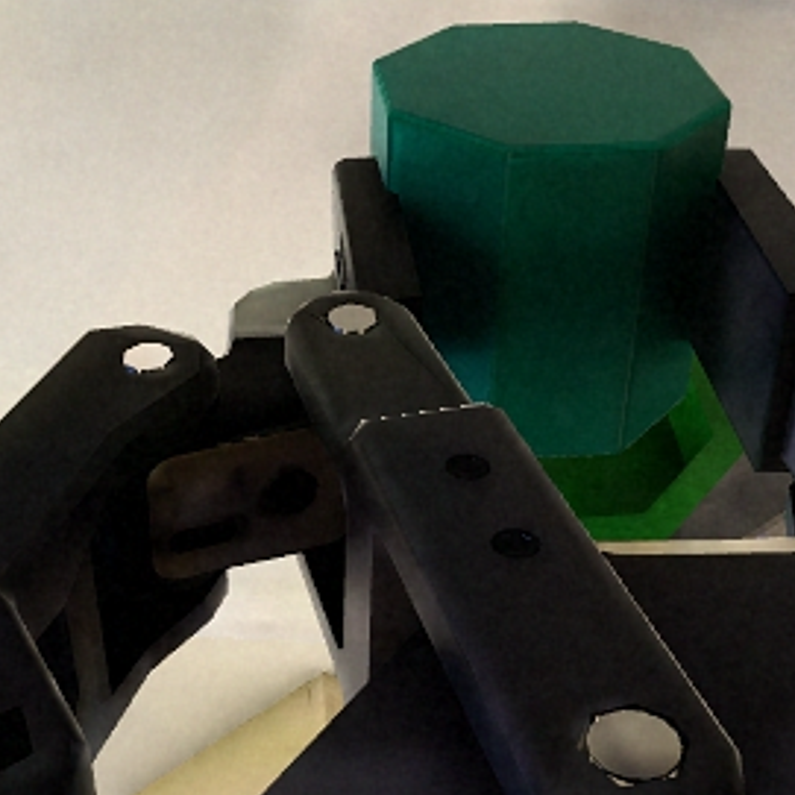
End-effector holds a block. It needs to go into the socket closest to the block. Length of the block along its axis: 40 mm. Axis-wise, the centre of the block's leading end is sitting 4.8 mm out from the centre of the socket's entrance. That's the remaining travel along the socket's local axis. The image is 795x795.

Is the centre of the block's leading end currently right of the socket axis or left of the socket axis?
left
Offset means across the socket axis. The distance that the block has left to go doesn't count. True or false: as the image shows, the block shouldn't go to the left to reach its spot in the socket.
True
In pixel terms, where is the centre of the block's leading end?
(520, 372)
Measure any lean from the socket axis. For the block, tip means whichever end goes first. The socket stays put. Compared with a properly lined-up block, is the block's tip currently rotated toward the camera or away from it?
The tip is rotated 11.3° toward the camera.
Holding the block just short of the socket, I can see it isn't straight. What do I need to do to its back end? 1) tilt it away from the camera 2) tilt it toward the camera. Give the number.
2
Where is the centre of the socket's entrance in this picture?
(544, 400)
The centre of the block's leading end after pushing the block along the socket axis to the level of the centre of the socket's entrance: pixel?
(518, 397)
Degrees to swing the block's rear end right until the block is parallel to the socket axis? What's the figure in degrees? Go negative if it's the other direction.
+1.0
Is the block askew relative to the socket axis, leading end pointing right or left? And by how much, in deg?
1.0 deg right
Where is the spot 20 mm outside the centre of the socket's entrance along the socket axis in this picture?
(558, 284)
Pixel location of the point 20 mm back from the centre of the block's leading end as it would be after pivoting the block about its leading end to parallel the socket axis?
(533, 252)
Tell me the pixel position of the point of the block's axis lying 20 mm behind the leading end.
(533, 233)
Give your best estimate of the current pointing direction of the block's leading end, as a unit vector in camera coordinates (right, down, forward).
[0.03, 0.84, 0.55]
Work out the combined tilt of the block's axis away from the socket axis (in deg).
11.3
